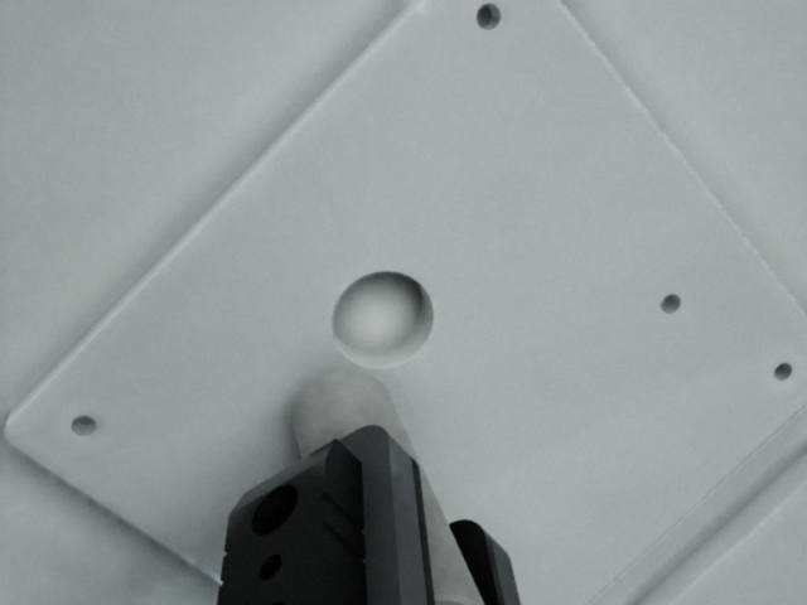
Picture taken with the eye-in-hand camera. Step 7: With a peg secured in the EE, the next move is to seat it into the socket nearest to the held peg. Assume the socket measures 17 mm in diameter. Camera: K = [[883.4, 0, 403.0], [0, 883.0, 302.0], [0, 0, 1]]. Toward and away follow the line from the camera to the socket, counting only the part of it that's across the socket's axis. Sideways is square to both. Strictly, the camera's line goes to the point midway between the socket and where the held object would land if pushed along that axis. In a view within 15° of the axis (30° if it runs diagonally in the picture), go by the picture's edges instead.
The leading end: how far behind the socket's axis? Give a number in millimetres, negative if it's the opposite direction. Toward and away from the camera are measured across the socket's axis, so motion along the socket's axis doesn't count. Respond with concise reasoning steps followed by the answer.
Leading end at (342, 413), socket at (383, 321)
Gap along the axis ≈ 8.9 mm
Pushed straight in, it lands at (334, 388)
Its miss has a component of 42.2 px away from the viewer
Scale that way ≈ 5.34 px/mm
Offset = 42.2 / 5.34 = 7.9 mm
Answer: +7.9
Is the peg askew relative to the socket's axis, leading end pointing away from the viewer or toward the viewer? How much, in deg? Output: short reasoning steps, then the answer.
Leading end at (342, 413)
10 mm back along its center line: (355, 448)
If it were straight, that would be at (353, 443)
The difference has a component of 5.7 px away from the viewer
At about 5.72 px/mm, that's 5.7 / 5.72 = 1.0 mm
Its tail end leans asin(1.0 / 10) = 6° that way, so its leading end points toward the viewer
Answer: 6° toward
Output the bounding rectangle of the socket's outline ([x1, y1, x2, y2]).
[332, 272, 432, 368]
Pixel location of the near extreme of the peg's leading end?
(324, 374)
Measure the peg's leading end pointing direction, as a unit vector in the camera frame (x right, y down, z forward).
[-0.25, -0.43, 0.87]
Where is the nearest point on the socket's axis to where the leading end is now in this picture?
(394, 341)
